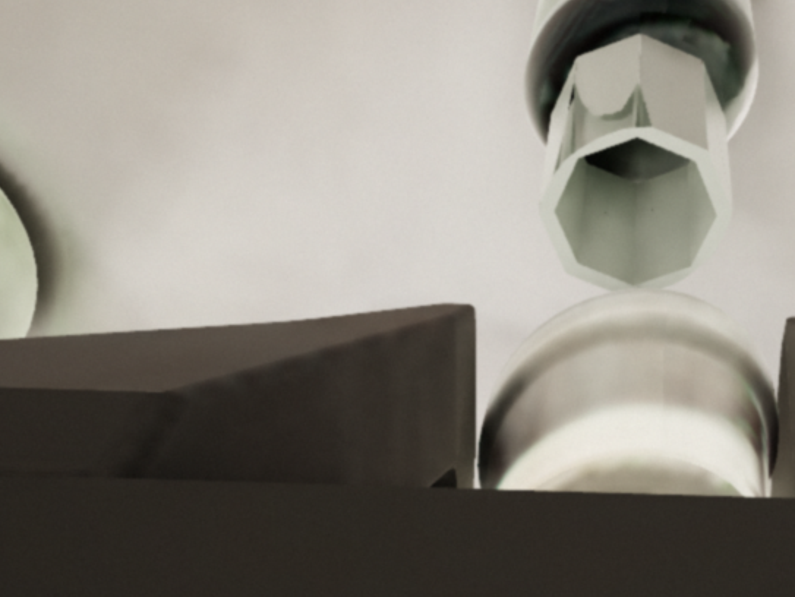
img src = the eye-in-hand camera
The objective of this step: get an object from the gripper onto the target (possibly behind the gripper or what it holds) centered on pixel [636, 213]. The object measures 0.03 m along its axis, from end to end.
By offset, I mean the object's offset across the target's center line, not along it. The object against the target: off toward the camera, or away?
away
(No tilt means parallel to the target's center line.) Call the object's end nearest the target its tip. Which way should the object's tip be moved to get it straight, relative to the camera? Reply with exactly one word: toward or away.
toward
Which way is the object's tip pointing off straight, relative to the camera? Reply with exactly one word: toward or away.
away
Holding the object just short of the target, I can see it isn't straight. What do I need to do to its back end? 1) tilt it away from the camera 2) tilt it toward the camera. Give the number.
1
